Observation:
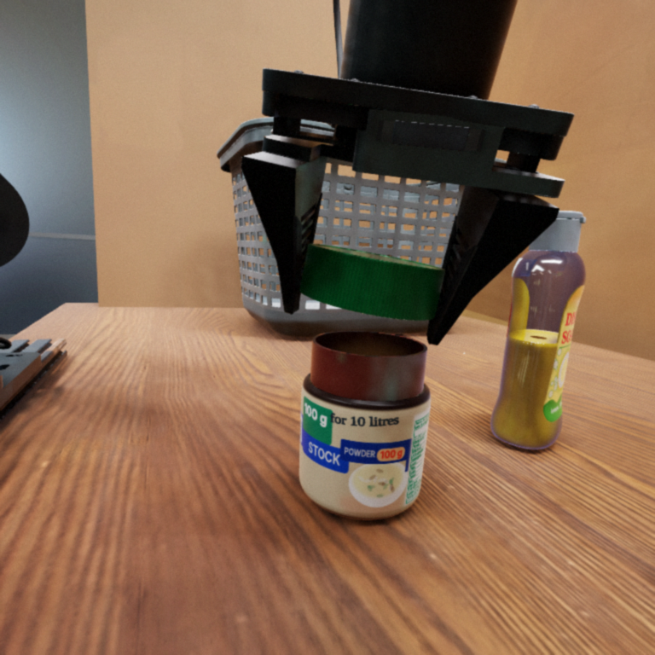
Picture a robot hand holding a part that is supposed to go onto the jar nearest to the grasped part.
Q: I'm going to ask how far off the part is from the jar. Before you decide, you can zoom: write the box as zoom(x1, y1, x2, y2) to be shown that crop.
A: zoom(260, 210, 490, 440)
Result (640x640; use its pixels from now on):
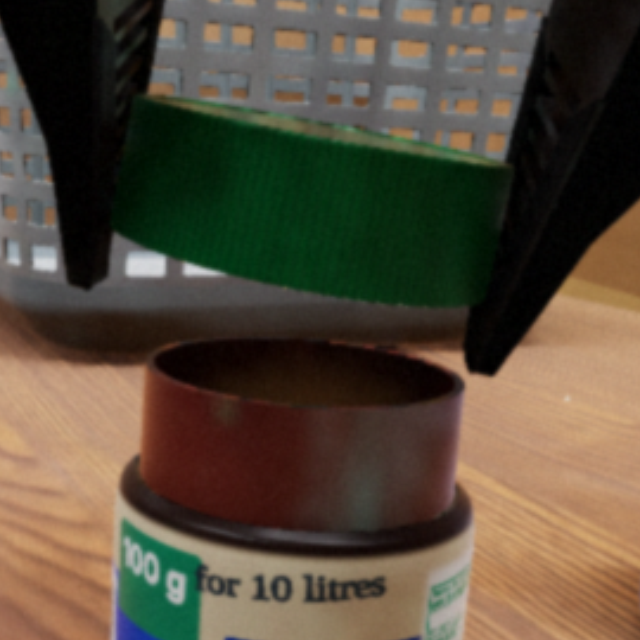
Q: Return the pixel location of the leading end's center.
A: (295, 255)
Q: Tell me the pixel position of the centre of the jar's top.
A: (302, 368)
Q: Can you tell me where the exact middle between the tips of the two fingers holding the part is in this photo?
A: (283, 317)
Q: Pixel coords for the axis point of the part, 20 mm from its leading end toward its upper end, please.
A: (318, 145)
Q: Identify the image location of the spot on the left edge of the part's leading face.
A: (112, 219)
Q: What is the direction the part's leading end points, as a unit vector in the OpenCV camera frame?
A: [-0.18, 0.96, 0.23]
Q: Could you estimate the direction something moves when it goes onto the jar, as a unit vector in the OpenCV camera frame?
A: [-0.05, 0.98, 0.18]
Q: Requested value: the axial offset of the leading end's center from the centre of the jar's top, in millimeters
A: 21.3 mm
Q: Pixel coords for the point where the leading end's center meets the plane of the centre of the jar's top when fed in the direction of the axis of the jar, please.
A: (287, 371)
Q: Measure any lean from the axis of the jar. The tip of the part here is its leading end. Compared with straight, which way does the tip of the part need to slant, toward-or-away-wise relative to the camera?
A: Toward the camera
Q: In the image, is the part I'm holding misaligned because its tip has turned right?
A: No
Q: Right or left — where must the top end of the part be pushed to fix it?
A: It must be pushed to the left.
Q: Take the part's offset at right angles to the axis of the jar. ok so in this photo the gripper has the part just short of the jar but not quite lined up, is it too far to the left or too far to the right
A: too far to the left
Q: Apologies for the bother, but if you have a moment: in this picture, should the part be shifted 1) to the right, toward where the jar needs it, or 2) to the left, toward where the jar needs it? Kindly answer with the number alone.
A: 1
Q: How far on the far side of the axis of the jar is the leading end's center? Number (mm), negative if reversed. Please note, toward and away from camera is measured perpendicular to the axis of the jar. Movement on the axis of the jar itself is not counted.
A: -3.4
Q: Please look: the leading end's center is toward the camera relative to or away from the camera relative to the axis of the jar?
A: toward
